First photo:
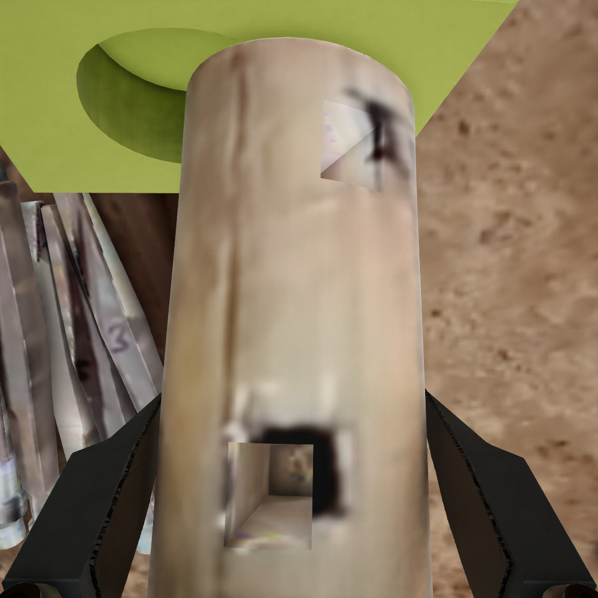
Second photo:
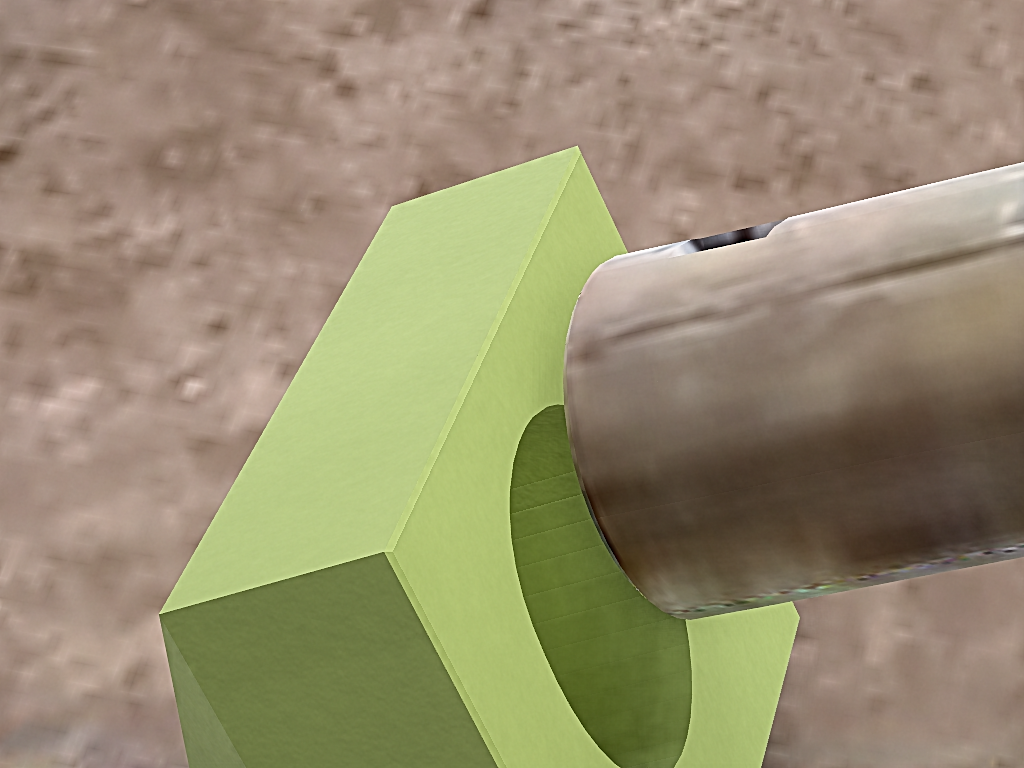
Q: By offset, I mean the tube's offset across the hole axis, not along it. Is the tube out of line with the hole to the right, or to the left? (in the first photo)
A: right

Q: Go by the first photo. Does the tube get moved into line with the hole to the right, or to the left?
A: left

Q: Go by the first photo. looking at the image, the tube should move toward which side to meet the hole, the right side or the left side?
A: the left side

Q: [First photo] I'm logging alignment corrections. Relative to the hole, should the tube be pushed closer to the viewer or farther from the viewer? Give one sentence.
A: It should be pushed farther from the viewer.

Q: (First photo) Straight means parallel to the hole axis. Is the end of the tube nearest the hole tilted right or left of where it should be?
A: right
